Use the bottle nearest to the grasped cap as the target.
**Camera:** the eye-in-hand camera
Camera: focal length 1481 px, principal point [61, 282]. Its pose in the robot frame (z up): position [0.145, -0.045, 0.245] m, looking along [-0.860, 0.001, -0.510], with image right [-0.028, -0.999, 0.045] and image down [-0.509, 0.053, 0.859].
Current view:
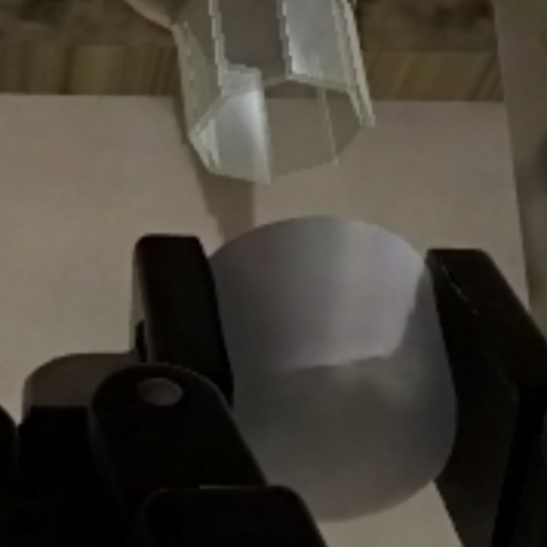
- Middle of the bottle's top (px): [280, 131]
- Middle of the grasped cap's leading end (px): [307, 306]
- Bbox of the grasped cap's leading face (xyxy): [182, 213, 433, 388]
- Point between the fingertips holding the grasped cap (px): [302, 311]
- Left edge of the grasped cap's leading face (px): [183, 323]
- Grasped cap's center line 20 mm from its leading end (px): [327, 442]
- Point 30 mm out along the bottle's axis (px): [312, 343]
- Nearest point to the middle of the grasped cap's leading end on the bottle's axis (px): [308, 313]
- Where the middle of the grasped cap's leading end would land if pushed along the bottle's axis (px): [280, 123]

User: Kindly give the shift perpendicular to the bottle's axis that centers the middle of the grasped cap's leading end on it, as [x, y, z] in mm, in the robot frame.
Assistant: [-1.7, -0.2, 0.0]

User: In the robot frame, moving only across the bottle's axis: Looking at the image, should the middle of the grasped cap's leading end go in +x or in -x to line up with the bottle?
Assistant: -x

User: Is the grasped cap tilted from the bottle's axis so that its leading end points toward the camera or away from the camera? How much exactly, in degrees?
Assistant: Away, 15°

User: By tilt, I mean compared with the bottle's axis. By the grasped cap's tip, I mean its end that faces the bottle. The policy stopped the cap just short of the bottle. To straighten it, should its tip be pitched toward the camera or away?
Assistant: Its tip should be pitched toward the camera.

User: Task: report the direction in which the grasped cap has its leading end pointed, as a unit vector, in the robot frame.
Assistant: [-0.25, -0.05, -0.97]

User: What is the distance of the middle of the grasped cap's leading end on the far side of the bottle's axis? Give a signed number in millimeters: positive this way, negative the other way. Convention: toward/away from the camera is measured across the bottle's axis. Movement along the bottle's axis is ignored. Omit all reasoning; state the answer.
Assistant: -1.8

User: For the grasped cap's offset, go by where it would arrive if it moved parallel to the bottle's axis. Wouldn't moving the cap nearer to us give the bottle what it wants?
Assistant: No
